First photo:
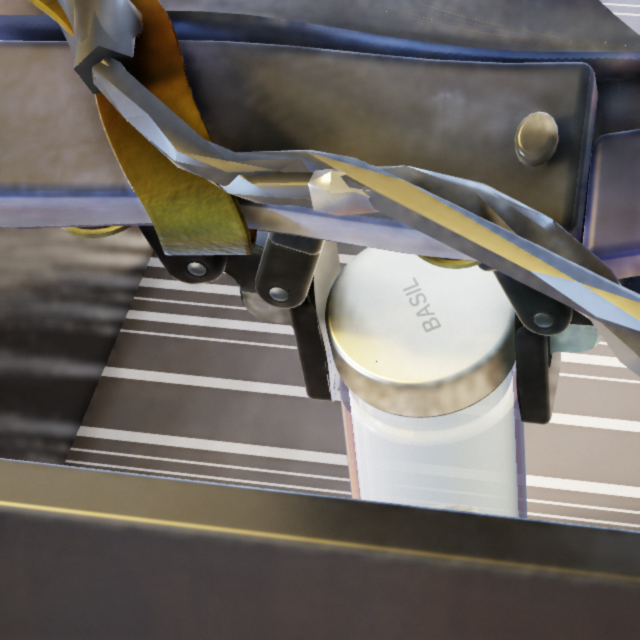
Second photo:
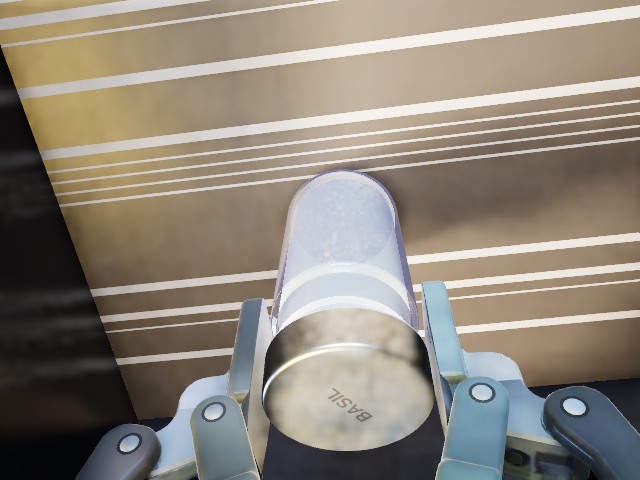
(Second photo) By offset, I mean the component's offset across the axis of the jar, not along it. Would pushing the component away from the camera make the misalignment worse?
Yes

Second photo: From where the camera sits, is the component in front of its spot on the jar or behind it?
behind

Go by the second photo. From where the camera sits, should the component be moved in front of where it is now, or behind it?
in front

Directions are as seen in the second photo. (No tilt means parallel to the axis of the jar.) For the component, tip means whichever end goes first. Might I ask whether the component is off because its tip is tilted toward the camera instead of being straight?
Yes

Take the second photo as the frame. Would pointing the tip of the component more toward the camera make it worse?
Yes

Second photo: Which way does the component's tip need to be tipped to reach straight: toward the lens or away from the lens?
Away from the lens, by 11°.
